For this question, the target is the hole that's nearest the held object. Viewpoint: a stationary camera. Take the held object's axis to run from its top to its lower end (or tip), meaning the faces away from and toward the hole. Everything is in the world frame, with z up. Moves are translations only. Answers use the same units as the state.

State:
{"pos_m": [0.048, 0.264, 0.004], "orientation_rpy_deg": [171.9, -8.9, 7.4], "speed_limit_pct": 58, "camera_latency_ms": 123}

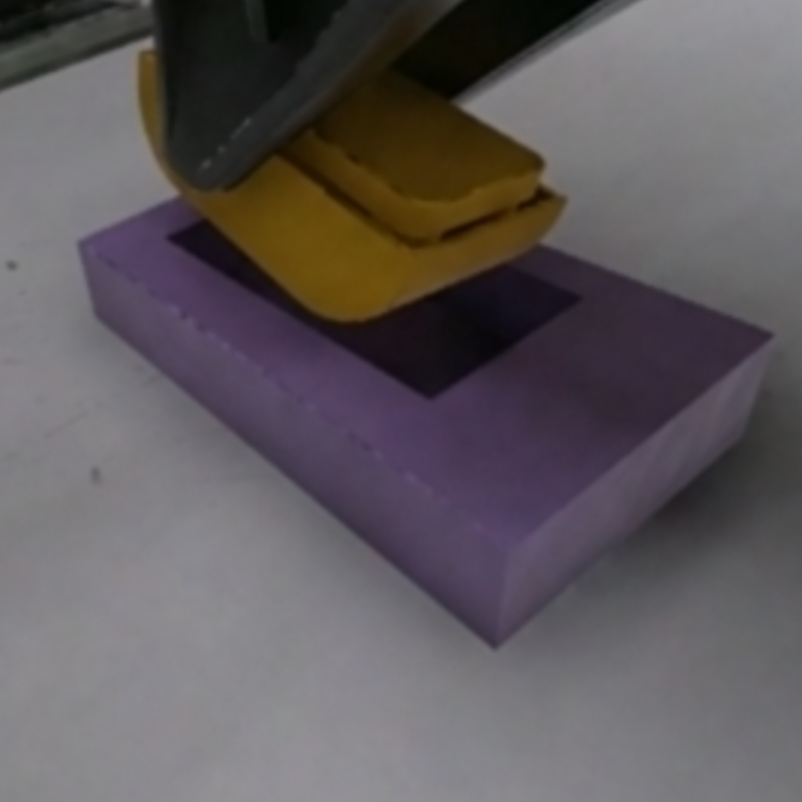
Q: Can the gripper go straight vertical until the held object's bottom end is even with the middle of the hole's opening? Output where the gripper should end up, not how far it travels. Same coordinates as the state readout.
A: [0.048, 0.264, -0.003]

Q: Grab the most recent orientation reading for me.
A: [171.9, -8.9, 7.4]
